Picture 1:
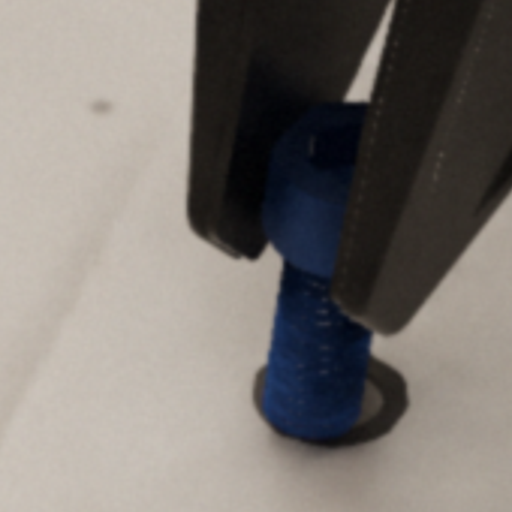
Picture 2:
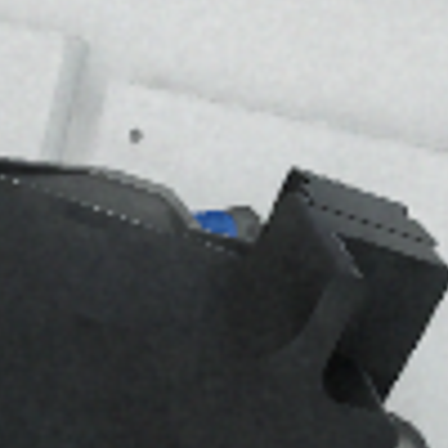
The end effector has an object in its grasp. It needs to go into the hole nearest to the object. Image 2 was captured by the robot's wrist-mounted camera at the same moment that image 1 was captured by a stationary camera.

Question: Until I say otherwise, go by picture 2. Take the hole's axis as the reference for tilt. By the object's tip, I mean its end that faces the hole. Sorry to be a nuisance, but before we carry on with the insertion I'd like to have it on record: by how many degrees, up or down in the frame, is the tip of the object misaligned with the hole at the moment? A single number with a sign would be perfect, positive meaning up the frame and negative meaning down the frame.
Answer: +5.7°
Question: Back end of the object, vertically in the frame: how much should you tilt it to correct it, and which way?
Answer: 5.7°, up
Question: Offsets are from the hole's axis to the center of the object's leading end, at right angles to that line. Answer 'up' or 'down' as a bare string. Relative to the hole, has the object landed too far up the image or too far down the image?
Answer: up
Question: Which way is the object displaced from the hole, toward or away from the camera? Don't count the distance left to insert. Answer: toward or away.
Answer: away
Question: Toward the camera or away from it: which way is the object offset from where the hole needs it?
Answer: Away
